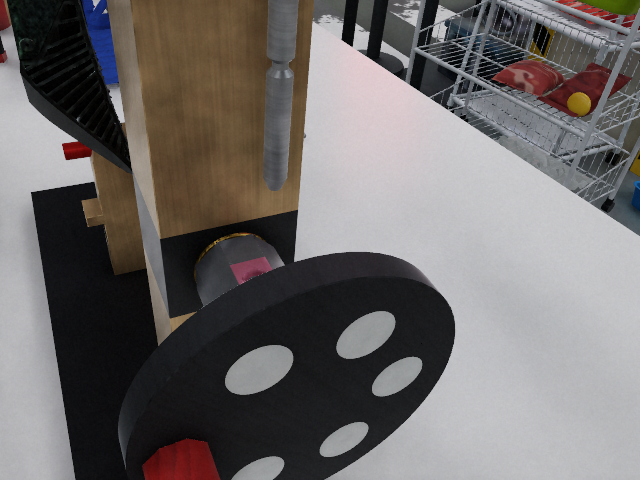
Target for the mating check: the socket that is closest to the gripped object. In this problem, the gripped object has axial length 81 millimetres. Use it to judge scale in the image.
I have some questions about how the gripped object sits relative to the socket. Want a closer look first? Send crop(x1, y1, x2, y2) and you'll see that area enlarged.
crop(120, 0, 440, 320)
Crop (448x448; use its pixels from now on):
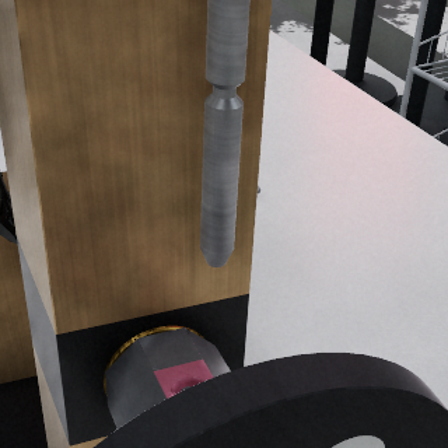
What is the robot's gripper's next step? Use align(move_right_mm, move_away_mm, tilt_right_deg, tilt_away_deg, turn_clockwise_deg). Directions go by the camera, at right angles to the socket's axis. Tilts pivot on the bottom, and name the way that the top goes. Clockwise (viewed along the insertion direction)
align(-3.8, -0.7, 0, 1, 0)
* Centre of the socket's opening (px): (192, 390)
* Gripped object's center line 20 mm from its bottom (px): (221, 162)
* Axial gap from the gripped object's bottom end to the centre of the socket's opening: 31 mm
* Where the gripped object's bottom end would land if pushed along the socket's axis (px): (211, 388)
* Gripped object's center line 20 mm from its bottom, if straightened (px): (220, 162)
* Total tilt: 1 degree
